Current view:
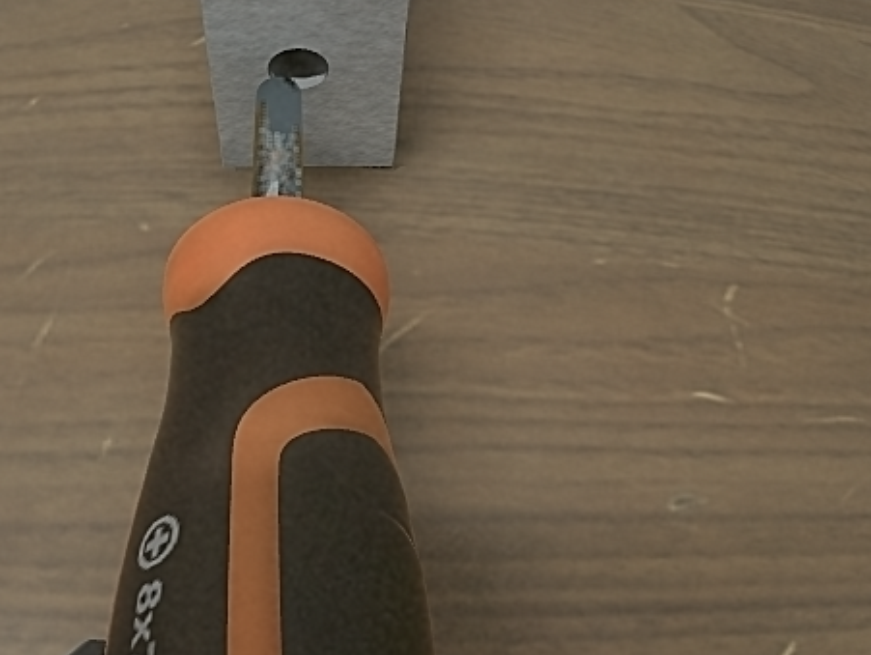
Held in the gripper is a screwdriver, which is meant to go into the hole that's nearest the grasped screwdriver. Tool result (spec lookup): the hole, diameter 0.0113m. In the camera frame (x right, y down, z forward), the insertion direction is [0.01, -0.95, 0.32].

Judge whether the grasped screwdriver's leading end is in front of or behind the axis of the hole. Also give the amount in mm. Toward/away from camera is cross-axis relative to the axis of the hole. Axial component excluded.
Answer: Behind, 0.2 mm
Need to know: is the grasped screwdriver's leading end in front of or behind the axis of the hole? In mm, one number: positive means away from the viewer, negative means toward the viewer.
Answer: 0.2
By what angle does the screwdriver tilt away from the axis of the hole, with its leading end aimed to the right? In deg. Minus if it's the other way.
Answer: 0
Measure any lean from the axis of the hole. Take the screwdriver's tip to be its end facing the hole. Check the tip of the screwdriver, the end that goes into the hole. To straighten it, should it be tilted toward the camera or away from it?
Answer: Toward the camera
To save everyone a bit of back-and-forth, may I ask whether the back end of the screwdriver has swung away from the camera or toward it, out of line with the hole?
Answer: Toward
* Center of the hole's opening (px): (298, 68)
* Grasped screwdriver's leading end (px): (279, 94)
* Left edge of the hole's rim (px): (267, 68)
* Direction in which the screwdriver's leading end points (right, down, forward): [0.01, -0.82, 0.57]
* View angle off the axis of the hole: 48°
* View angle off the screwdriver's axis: 33°
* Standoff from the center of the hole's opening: 6.4 mm
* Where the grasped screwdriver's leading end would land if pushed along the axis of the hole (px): (279, 69)
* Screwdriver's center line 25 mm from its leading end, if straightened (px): (277, 205)
